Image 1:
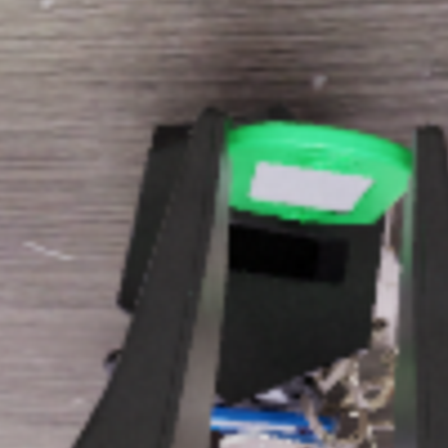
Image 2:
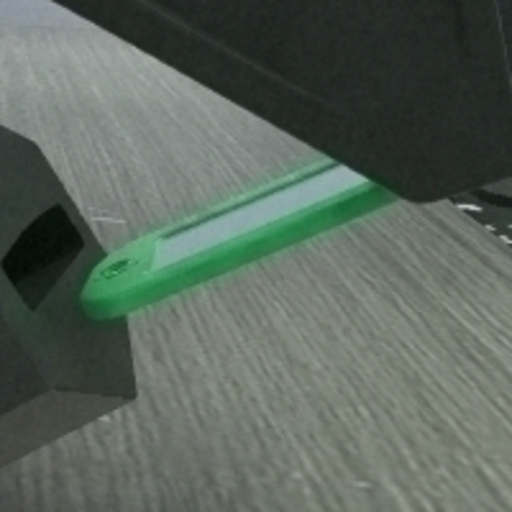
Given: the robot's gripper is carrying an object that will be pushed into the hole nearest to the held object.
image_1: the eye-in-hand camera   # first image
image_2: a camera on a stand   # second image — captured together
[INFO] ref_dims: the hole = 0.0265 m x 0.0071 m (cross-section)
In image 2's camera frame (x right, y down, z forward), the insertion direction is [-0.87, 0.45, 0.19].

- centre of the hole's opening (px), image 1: (257, 248)
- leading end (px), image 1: (294, 210)
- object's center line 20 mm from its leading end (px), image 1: (306, 186)
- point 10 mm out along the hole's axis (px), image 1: (264, 248)
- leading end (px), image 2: (88, 291)
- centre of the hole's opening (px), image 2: (45, 250)
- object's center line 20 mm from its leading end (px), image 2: (248, 224)
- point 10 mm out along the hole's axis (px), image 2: (117, 211)
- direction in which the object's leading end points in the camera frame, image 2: [-0.92, 0.38, 0.10]
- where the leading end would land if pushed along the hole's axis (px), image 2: (64, 304)
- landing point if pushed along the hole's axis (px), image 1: (291, 211)

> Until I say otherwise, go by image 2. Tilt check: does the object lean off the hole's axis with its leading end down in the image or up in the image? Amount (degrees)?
5.5° up

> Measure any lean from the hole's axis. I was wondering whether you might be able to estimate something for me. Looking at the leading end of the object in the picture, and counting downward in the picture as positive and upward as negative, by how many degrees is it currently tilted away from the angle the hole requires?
-5.5°

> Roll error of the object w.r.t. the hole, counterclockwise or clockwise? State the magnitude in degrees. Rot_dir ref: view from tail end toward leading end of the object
1.6° counterclockwise

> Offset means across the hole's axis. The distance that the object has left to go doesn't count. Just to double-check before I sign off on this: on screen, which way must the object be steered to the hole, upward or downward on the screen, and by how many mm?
Upward, 6 mm

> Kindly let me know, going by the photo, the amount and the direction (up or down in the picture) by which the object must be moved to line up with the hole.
Up, 6 mm

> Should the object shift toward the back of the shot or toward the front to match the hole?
Toward the back

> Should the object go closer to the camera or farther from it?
Farther

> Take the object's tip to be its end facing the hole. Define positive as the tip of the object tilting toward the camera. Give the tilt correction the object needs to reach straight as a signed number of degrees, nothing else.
-4.6

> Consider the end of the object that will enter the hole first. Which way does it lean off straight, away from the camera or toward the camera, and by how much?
Toward the camera, 4.6°
